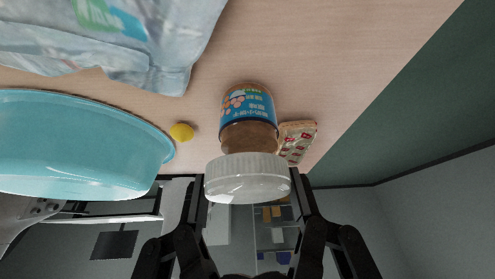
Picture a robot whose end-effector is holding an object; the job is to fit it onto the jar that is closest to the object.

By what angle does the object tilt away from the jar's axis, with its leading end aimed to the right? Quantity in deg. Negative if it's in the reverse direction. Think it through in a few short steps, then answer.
Leading end at (246, 168)
20 mm back along its center line: (248, 192)
If it were straight, that would be at (247, 192)
The difference has a component of 0.3 px to the right
At about 1.24 px/mm, that's 0.3 / 1.24 = 0.2 mm
Its back end leans asin(0.2 / 20) = 1° that way, so its leading end points to the left
Answer: -1
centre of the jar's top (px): (249, 148)
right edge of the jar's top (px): (277, 146)
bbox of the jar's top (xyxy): [220, 132, 277, 159]
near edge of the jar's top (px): (248, 133)
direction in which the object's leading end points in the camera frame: [-0.06, -0.87, 0.49]
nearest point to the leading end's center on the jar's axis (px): (251, 175)
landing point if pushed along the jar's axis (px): (245, 138)
